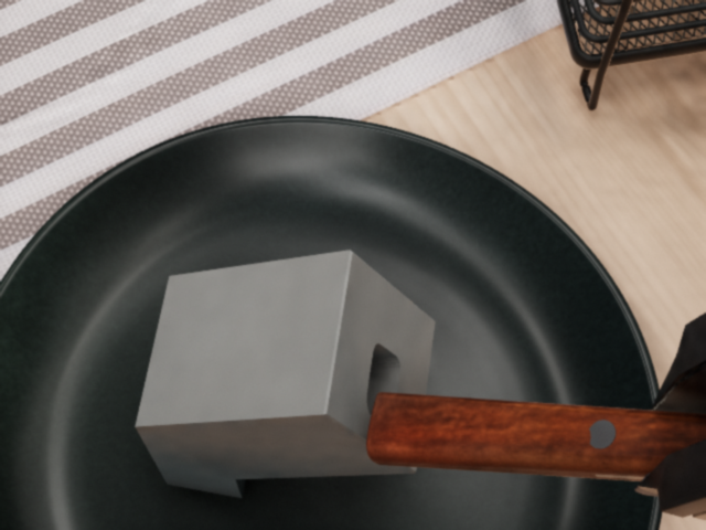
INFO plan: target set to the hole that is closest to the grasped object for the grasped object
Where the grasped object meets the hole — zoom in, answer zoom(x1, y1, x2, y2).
zoom(220, 130, 620, 530)
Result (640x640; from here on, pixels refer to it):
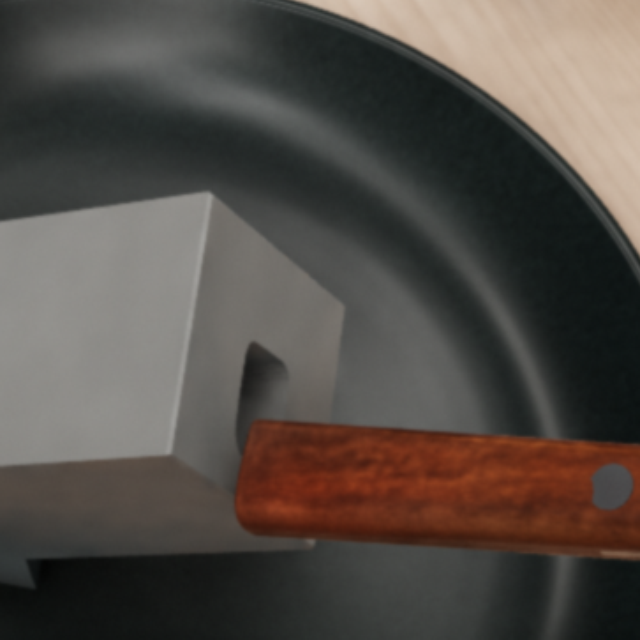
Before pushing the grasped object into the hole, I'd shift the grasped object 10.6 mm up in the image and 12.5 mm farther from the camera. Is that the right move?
No. Swing the grasped object's rear end 5.6° up in the image and 3.0° farther from the camera, pivoting on its leading end. Then make that move, and push it straight in.
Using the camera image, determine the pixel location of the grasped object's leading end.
(253, 478)
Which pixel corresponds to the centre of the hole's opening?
(261, 409)
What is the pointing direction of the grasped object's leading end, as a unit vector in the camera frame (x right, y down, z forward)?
[-0.81, 0.02, 0.58]
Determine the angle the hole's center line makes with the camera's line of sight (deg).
58.8°
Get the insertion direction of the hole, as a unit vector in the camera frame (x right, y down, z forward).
[-0.84, 0.12, 0.53]
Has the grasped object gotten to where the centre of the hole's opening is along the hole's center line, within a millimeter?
No
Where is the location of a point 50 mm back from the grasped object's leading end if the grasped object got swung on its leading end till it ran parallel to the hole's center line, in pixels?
(556, 461)
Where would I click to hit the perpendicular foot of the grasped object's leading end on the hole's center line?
(289, 407)
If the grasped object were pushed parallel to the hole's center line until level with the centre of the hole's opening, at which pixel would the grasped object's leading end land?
(224, 480)
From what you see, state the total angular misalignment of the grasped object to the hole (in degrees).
6.3°
